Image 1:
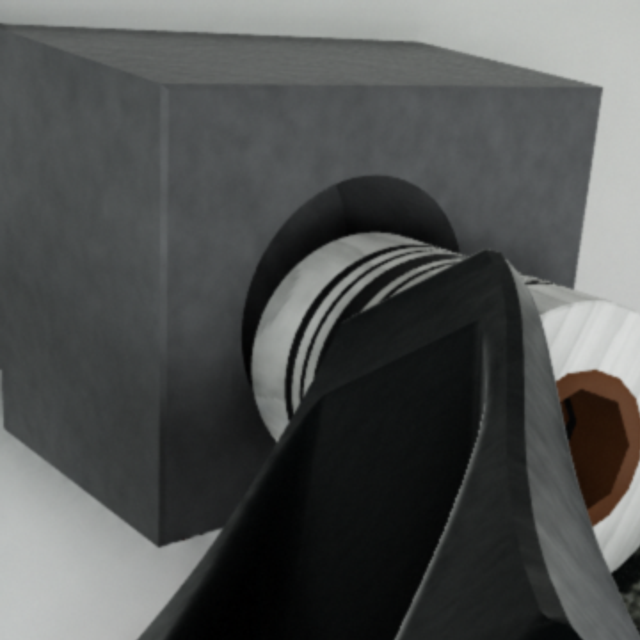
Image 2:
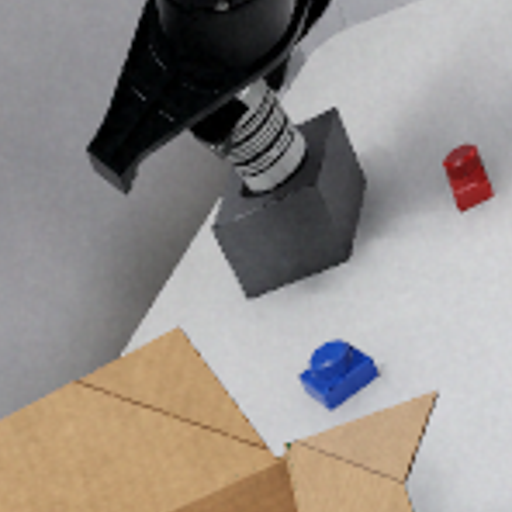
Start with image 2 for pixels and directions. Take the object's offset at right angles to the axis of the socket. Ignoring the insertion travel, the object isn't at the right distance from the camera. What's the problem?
It's too close to the camera.
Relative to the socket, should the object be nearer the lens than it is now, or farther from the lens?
Farther
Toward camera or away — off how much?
4 mm toward the camera.
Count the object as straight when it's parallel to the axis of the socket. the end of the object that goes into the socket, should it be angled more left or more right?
left
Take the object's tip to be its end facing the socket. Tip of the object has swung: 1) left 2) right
2
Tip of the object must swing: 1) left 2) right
1
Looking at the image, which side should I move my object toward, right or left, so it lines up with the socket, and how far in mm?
Left, 3 mm
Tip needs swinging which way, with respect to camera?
Toward the camera.
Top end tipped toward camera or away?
toward
